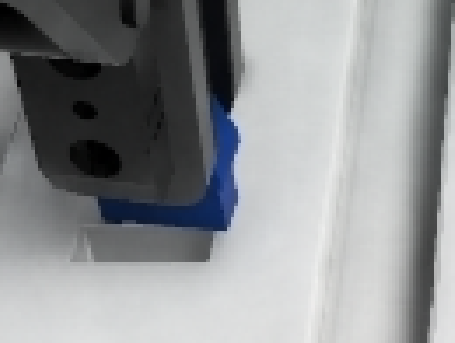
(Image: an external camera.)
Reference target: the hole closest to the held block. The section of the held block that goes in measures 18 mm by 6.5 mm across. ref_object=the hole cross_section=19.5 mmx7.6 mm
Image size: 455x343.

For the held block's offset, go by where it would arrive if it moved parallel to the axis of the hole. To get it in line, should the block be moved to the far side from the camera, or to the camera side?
To the camera side, 3.2 mm.
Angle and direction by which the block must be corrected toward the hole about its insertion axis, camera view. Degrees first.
7° counterclockwise
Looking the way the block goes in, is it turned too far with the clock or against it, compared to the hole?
With it
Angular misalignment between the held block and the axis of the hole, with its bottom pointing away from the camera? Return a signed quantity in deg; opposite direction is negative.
+4
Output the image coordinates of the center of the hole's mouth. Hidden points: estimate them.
(142, 243)
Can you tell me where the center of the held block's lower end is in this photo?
(171, 209)
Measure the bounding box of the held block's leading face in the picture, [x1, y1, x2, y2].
[103, 187, 239, 231]
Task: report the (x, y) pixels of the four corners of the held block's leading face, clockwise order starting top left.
(116, 187), (239, 197), (227, 231), (103, 220)
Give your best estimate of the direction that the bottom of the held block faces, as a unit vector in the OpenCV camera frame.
[0.10, 0.60, 0.80]
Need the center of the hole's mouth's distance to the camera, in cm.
22.2 cm
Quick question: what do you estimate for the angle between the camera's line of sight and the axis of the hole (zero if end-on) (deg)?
48
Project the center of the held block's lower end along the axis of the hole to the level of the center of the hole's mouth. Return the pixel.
(173, 219)
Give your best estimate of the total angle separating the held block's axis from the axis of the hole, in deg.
4
